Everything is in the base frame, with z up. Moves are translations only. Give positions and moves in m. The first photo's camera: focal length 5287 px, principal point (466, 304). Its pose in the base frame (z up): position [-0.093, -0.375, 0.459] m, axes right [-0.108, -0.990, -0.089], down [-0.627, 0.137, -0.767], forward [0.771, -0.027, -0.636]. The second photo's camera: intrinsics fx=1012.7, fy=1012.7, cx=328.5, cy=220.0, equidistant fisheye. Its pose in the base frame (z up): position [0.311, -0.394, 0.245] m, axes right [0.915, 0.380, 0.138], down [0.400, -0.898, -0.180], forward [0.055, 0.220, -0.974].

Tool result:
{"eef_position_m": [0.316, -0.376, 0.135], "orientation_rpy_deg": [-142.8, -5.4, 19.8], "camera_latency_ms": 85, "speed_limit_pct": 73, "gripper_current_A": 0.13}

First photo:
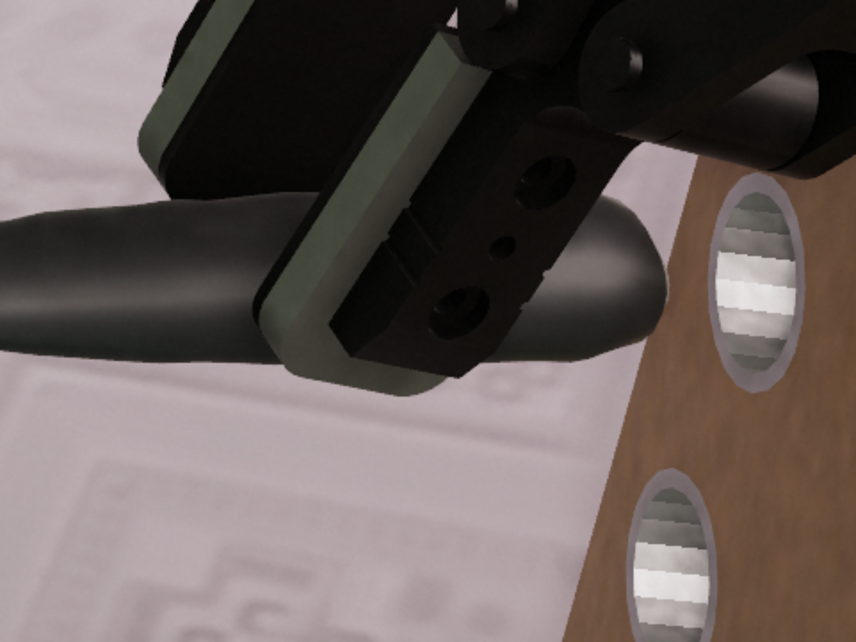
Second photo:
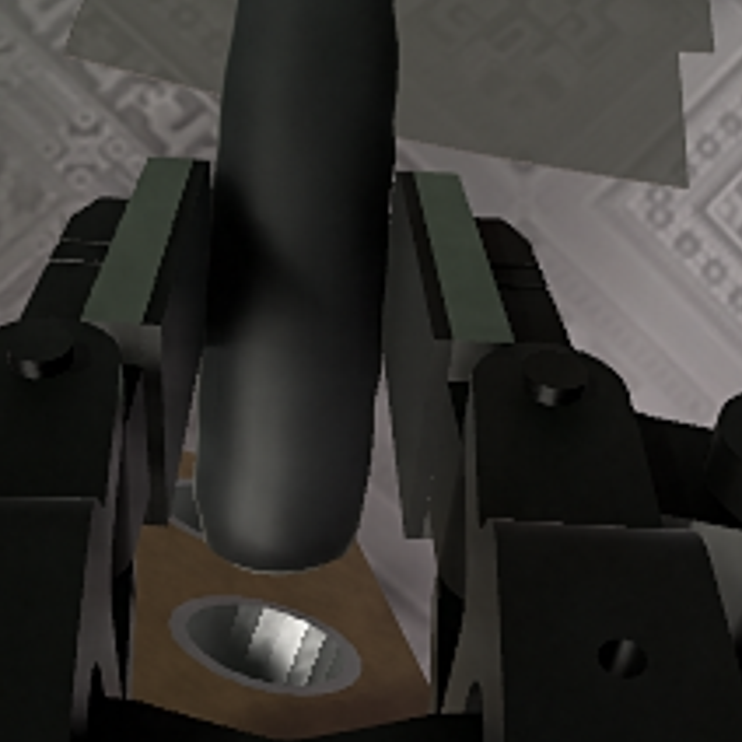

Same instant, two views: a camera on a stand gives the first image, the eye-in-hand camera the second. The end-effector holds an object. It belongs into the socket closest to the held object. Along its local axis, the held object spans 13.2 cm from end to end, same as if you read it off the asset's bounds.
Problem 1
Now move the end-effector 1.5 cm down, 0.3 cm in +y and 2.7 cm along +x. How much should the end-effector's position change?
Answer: [0.027, 0.003, -0.015]

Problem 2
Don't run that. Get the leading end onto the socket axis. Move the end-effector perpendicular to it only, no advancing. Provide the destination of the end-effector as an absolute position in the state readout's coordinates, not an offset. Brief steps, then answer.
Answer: Now at [0.316, -0.376, 0.135]
Move by [0.003, 0.001, -0.002]
x: 0.316 + 0.003 = 0.319
y: -0.376 + 0.001 = -0.375
z: 0.135 - 0.002 = 0.133
Answer: [0.319, -0.375, 0.133]
